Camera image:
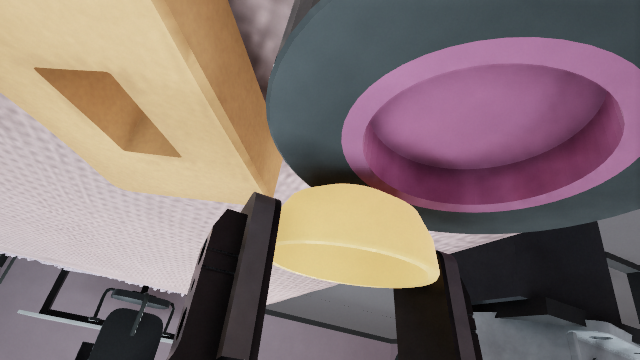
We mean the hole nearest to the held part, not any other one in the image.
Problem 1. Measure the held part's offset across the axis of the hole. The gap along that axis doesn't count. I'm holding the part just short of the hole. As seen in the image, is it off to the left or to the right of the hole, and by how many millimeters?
To the left, 29.8 mm

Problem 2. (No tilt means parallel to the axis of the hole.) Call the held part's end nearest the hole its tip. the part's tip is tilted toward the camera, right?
yes

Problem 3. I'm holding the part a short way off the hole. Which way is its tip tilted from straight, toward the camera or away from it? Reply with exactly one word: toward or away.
toward

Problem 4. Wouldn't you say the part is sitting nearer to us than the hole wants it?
No

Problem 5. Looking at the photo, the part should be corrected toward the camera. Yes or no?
Yes
